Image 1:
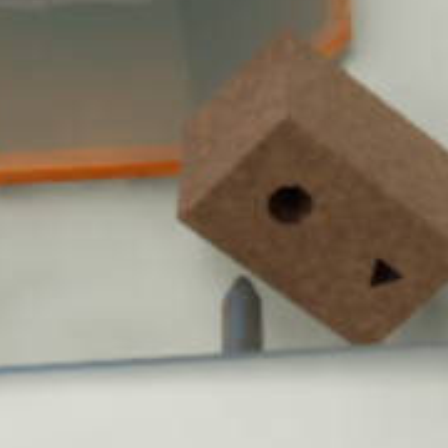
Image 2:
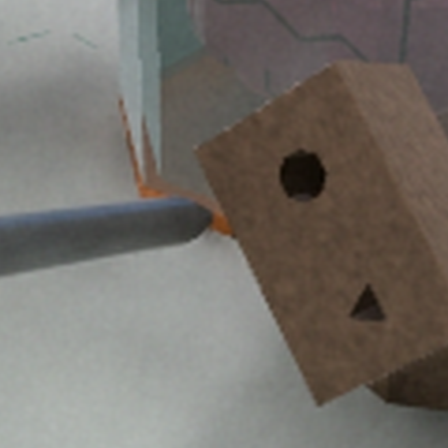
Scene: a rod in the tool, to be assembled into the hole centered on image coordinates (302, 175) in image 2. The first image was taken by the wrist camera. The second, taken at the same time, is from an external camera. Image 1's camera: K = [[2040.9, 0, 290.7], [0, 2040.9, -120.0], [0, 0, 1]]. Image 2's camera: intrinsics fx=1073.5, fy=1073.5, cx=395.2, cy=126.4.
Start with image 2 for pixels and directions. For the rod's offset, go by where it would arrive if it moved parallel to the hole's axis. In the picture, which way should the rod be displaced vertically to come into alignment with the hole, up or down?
Up

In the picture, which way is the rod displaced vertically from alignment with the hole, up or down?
Down

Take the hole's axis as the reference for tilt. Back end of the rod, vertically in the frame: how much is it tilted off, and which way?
2°, up

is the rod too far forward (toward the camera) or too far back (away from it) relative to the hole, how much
too far back, 10.5 mm

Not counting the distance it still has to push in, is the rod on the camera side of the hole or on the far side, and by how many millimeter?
On the far side, 10.5 mm.

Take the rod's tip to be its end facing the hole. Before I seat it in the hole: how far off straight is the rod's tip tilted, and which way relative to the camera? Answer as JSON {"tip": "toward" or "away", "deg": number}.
{"tip": "away", "deg": 2}

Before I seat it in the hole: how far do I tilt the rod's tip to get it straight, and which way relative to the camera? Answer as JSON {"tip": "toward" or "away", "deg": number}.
{"tip": "toward", "deg": 2}
